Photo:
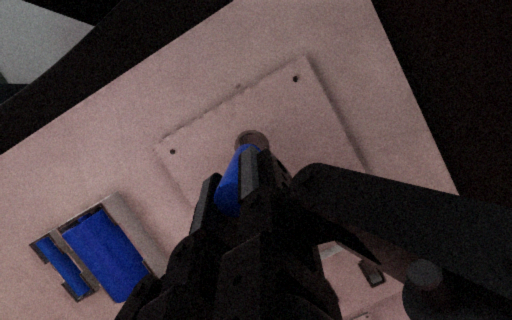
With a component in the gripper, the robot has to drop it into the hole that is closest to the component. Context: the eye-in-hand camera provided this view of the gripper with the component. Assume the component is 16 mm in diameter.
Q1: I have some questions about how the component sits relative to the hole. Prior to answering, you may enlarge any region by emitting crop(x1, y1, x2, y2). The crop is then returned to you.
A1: crop(200, 110, 320, 230)
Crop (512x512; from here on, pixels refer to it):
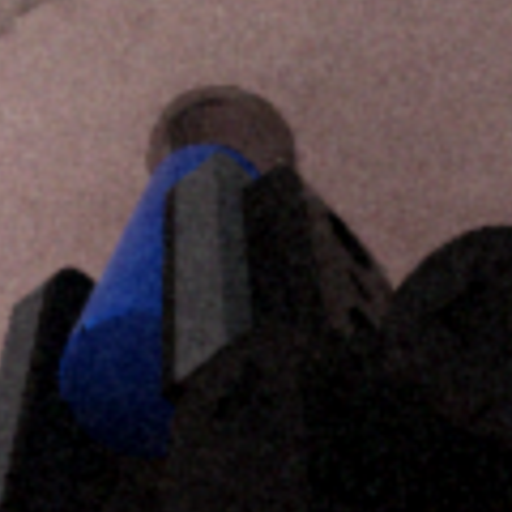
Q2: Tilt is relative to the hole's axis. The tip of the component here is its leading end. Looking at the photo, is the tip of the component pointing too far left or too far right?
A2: It's pointing too far right.
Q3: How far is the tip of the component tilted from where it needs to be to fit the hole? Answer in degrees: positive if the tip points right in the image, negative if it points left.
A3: +3.3°
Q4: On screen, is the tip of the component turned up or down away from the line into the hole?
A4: up
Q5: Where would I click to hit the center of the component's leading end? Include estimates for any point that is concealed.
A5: (208, 201)
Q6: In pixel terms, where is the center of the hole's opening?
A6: (222, 161)
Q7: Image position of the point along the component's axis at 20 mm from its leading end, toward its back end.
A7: (187, 261)
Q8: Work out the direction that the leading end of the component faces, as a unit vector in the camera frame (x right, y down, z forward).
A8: [0.10, -0.35, 0.93]
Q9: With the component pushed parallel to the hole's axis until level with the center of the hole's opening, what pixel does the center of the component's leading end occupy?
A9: (219, 160)
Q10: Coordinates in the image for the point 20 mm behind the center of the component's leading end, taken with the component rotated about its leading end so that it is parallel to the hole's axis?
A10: (196, 242)
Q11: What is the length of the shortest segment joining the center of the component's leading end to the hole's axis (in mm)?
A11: 0.5 mm
